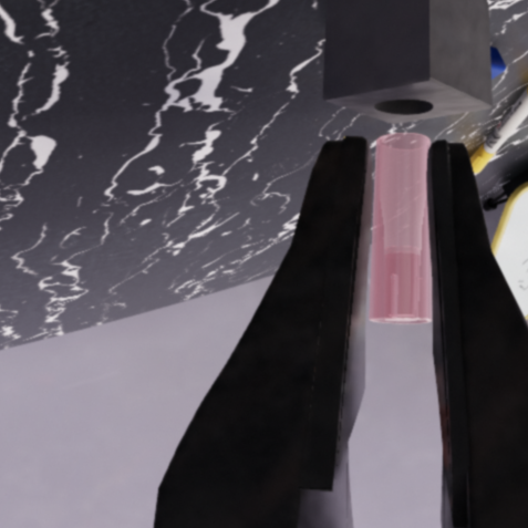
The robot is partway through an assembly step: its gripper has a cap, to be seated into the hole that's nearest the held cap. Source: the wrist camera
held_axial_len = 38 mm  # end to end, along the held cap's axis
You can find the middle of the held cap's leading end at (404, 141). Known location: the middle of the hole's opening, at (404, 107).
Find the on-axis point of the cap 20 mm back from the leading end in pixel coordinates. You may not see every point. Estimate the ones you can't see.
(402, 232)

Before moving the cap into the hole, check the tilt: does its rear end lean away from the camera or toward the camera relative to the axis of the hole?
toward

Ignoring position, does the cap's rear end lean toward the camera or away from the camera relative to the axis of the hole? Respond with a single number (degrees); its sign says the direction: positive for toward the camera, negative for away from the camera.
+7

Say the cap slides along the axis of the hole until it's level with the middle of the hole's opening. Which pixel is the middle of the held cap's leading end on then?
(404, 98)

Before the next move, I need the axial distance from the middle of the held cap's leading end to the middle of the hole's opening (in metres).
0.0095 m

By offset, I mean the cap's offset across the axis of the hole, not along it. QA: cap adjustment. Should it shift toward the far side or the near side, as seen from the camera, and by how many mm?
Far side, 7.2 mm

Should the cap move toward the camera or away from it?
away
